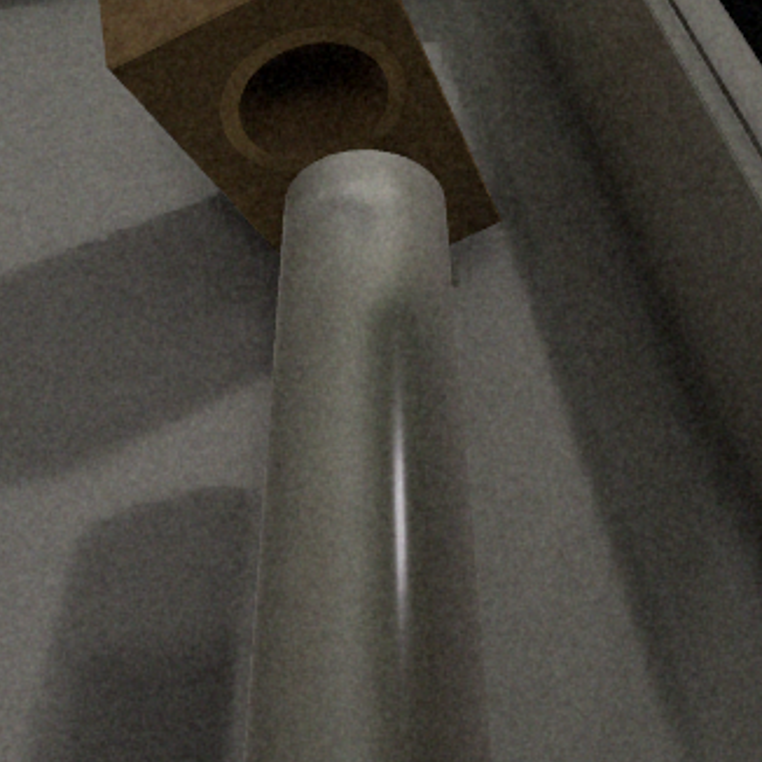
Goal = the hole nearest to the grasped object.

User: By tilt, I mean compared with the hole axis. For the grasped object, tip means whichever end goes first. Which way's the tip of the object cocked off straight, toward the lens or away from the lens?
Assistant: Away

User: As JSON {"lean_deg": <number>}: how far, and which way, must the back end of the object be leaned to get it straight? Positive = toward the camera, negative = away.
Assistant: {"lean_deg": -4}

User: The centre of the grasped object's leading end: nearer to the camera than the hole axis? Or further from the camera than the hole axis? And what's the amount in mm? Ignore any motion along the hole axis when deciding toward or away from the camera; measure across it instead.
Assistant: 2.7 mm further

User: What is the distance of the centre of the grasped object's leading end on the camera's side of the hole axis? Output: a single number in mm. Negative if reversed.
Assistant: -2.7

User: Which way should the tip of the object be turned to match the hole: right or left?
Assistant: Left

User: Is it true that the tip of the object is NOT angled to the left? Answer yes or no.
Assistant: yes
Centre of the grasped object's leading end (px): [365, 206]
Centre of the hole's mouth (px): [315, 105]
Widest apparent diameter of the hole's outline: 152 px
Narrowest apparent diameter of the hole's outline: 114 px
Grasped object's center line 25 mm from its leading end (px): [366, 331]
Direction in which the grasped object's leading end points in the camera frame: [-0.05, -0.78, 0.62]
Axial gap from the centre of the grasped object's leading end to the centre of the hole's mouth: 23.6 mm
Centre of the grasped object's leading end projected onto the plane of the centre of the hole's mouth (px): [333, 111]
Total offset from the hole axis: 3.8 mm
